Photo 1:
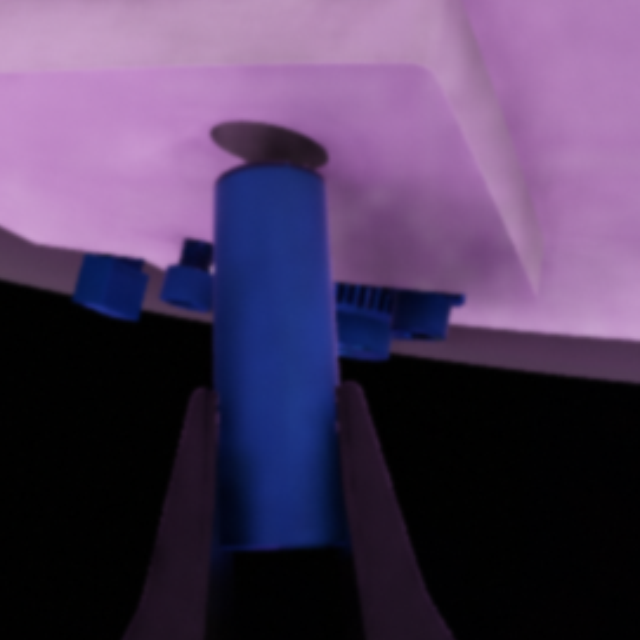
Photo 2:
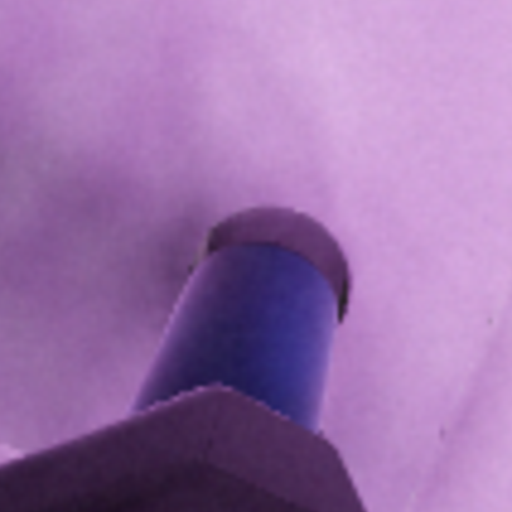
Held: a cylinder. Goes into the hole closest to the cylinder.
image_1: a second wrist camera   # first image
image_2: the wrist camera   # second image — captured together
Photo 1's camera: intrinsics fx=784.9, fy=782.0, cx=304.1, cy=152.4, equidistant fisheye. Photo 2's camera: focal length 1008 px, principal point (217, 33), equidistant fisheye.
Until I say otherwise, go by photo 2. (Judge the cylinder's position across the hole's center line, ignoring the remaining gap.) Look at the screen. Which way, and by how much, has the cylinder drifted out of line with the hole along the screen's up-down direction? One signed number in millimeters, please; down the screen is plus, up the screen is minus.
+1.5 mm
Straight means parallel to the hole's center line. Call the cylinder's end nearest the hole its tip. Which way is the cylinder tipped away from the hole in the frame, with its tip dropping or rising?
rising
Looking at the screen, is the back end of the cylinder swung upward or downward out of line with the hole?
downward
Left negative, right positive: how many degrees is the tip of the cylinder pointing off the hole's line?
4°
